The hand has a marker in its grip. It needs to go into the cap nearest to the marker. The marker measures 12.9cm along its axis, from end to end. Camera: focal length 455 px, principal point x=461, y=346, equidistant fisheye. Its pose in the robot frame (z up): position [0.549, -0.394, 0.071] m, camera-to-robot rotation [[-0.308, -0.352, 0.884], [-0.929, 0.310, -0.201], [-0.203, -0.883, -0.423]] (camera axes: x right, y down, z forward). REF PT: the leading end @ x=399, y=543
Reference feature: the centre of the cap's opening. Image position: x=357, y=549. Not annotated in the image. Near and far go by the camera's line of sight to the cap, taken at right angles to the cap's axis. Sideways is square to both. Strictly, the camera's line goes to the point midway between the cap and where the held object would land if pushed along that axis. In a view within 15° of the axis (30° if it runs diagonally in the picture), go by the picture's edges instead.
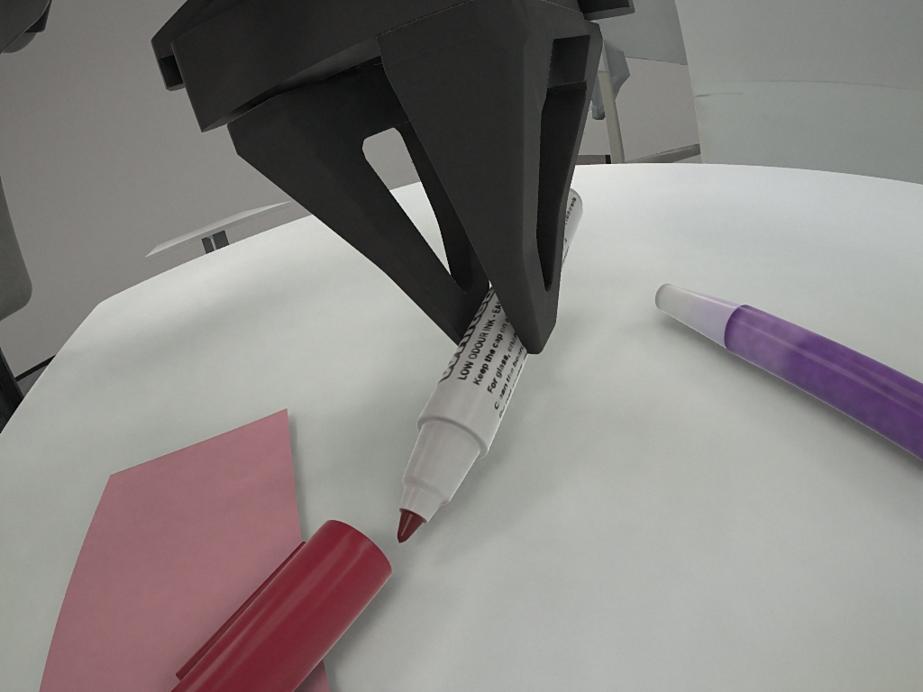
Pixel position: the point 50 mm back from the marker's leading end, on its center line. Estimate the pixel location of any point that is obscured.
x=491, y=355

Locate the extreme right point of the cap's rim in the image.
x=387, y=572

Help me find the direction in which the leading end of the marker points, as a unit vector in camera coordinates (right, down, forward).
[-0.38, 0.70, -0.60]

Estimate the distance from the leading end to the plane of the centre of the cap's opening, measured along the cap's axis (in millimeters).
6 mm

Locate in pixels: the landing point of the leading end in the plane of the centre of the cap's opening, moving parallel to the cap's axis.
x=381, y=566

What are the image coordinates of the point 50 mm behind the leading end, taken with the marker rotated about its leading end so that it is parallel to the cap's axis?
x=505, y=400

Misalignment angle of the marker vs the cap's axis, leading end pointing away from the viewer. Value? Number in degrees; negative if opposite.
13

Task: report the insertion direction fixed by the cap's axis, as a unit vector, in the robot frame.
[-0.69, 0.73, 0.01]

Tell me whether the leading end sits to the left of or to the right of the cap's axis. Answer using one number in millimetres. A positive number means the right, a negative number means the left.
5

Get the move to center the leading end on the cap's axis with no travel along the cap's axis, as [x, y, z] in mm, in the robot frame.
[3.2, 3.0, 3.0]

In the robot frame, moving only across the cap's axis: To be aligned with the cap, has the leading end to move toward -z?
no

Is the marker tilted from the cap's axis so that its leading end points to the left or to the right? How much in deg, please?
right, 11°

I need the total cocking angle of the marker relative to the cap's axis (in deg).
17°
